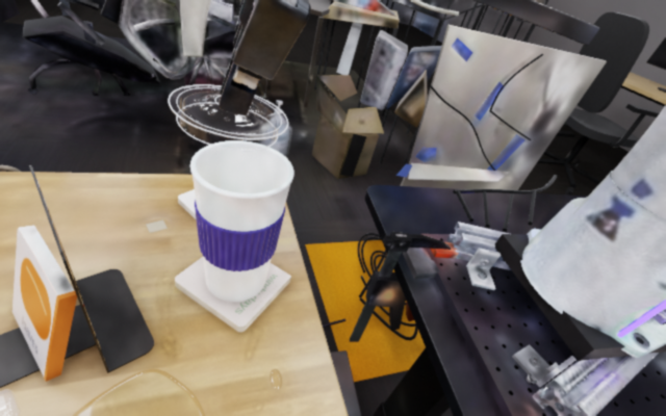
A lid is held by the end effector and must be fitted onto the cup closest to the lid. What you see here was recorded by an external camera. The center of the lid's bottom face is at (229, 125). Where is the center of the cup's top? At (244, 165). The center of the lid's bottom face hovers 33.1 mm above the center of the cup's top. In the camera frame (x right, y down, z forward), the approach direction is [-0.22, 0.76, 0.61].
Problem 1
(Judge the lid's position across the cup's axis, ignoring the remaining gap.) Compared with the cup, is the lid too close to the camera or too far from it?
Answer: Too far
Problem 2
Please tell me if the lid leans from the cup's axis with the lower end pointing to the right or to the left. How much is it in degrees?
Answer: Left, 5°
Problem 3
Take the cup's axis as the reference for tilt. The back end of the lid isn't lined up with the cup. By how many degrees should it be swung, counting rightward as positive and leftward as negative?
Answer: -5°
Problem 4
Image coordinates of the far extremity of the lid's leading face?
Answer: (231, 105)
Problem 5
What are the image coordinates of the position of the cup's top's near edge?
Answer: (243, 196)
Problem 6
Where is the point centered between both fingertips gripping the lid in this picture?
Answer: (232, 105)
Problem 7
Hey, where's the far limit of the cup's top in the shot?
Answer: (244, 140)
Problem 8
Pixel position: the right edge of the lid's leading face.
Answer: (277, 135)
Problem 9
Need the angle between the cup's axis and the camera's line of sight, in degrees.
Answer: 57°
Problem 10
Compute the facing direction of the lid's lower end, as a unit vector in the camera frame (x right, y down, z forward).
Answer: [-0.30, 0.77, 0.57]
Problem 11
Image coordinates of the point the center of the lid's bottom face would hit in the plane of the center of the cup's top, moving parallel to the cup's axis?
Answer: (228, 159)
